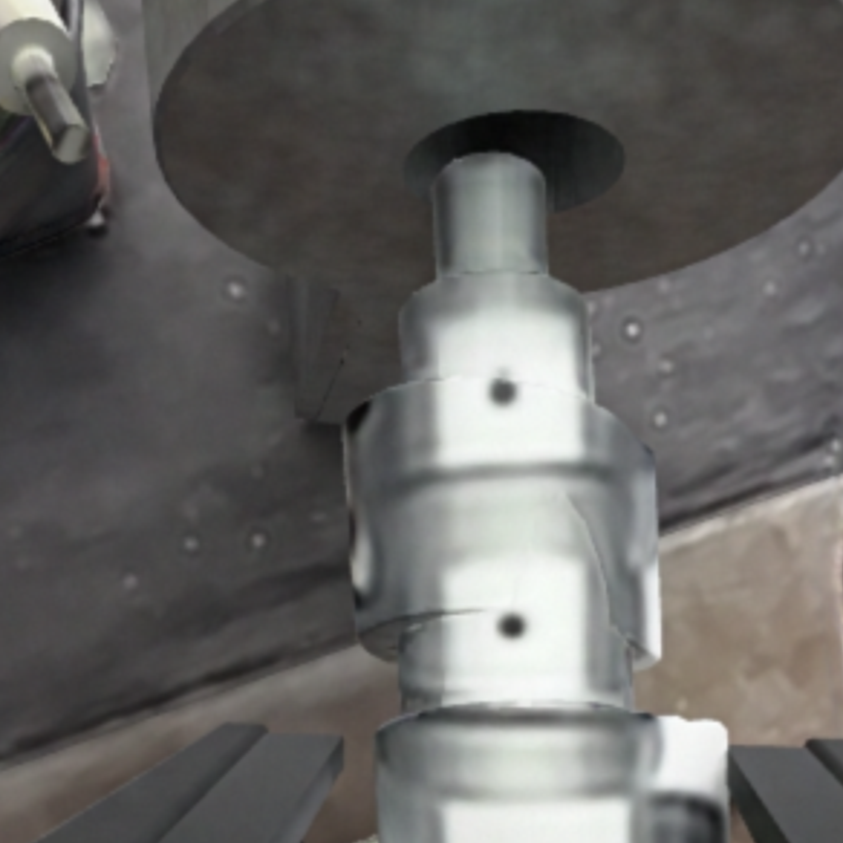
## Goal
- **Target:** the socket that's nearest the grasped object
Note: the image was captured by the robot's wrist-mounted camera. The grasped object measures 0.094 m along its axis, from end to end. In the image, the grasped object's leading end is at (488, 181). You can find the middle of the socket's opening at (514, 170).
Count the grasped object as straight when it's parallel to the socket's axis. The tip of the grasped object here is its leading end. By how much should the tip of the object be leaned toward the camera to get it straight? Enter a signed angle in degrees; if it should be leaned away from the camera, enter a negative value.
4°

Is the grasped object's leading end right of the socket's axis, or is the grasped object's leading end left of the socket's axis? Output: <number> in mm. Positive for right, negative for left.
-2

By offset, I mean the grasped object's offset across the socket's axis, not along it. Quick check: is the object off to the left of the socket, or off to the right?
It's off to the left.

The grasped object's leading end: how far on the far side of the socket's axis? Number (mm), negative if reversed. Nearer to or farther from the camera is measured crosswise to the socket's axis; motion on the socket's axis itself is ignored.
1
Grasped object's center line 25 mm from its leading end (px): (499, 470)

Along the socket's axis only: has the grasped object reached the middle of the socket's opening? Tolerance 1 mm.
Yes
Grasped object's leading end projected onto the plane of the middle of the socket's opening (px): (488, 176)
